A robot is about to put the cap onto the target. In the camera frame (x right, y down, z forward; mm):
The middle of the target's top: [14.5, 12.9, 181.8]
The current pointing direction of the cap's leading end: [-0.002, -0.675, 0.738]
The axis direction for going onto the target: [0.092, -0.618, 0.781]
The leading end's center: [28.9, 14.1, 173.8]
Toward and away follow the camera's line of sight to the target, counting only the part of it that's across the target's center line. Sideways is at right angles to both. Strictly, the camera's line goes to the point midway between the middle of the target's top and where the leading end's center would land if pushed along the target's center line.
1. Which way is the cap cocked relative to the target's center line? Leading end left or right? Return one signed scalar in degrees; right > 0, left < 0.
-5.0
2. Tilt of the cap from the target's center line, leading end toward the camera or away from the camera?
toward
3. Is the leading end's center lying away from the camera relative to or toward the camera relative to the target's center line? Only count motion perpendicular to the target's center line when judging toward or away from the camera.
toward
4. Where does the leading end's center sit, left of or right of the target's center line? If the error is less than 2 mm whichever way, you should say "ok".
right
